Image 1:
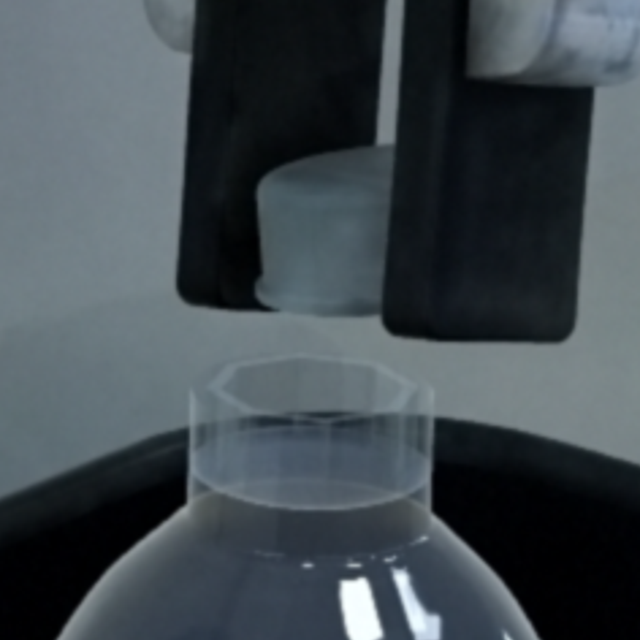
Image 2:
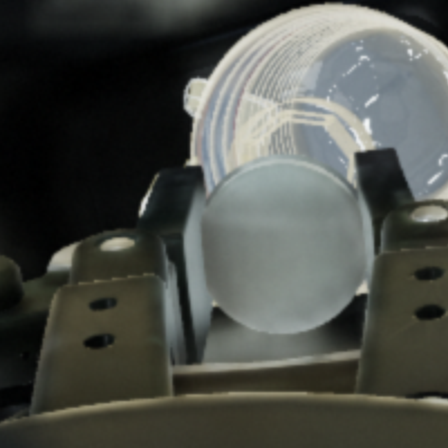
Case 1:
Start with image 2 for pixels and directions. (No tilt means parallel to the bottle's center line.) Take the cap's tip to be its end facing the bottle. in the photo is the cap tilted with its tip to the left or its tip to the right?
left
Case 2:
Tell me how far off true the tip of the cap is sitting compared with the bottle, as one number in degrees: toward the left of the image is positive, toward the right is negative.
8.9°
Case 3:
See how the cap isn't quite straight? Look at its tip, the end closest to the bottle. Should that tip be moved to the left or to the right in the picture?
Right
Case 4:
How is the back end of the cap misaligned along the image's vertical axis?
Tilted up
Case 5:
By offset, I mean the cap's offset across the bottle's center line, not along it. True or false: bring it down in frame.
False
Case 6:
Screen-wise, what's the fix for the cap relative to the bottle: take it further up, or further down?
Take it further up on the screen.
